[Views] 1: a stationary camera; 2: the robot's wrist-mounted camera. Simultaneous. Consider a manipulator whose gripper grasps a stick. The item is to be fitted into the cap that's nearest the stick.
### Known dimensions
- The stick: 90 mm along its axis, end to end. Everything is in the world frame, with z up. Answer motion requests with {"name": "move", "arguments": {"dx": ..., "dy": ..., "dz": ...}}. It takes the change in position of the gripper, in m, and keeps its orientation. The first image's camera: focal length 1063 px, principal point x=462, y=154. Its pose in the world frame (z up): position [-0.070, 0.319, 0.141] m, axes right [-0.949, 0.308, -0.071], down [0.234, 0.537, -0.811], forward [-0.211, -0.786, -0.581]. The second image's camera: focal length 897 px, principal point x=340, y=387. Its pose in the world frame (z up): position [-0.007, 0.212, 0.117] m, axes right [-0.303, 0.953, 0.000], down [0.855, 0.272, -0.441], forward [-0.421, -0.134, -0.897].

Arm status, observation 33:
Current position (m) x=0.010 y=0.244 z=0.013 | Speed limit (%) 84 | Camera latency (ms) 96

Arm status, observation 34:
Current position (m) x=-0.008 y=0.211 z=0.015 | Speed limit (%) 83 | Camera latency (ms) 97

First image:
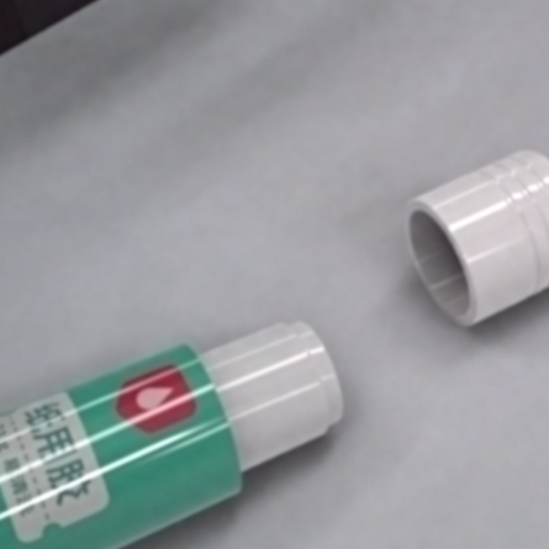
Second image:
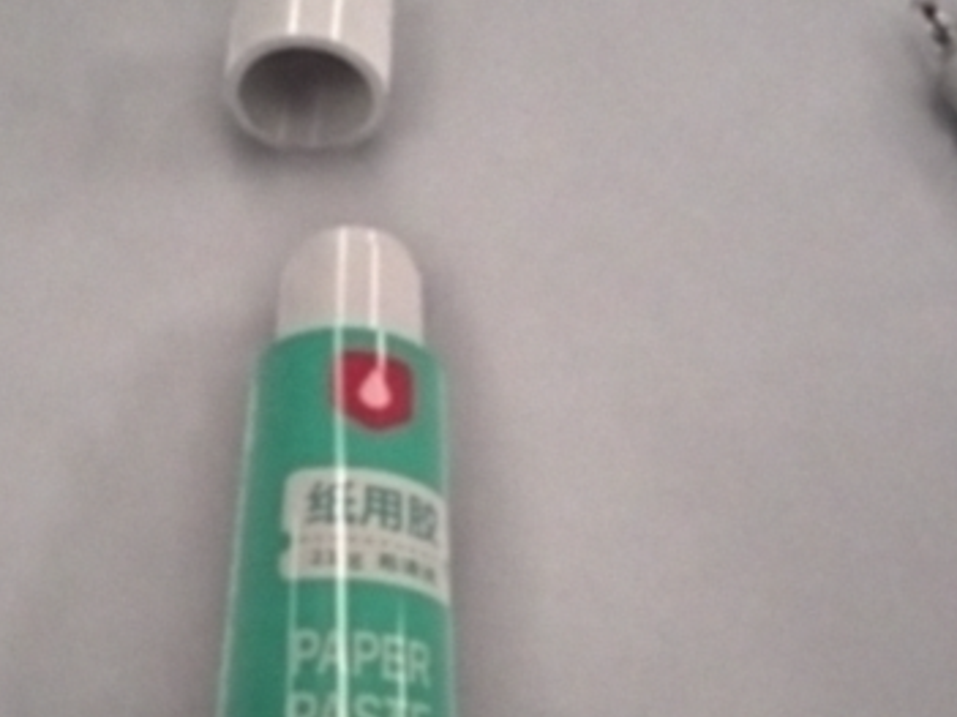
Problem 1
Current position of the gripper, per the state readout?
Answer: x=-0.008 y=0.211 z=0.015
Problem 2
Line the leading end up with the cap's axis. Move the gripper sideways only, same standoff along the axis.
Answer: {"name": "move", "arguments": {"dx": 0.002, "dy": -0.008, "dz": 0.002}}
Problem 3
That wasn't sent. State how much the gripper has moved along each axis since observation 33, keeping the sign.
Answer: x=-0.018 y=-0.033 z=0.002
